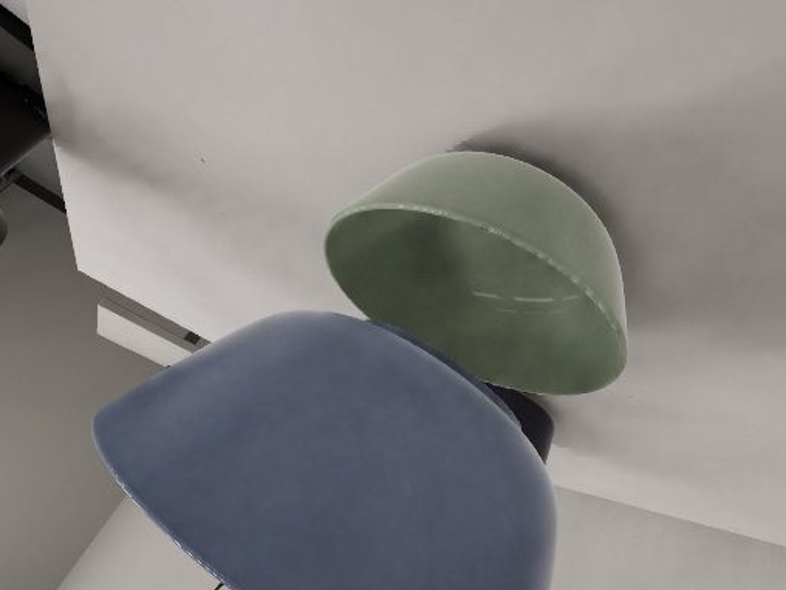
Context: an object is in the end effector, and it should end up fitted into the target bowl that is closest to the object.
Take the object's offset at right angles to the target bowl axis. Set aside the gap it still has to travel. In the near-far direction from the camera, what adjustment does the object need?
Move it farther from the camera.
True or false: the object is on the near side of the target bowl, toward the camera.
True
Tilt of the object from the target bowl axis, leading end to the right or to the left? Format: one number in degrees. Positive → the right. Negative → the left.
10
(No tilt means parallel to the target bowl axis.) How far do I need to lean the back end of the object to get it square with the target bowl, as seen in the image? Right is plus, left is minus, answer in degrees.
10°
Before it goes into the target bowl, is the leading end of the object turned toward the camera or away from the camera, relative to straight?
toward
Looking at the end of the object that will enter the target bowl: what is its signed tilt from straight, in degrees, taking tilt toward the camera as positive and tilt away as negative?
3°
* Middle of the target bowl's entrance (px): (465, 323)
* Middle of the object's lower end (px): (437, 381)
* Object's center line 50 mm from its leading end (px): (343, 516)
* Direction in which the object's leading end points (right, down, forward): [0.53, -0.76, 0.39]
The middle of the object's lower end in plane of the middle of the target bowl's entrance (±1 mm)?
No
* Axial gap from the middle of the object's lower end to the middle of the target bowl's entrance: 34 mm
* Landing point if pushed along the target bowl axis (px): (474, 303)
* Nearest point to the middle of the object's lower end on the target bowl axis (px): (432, 394)
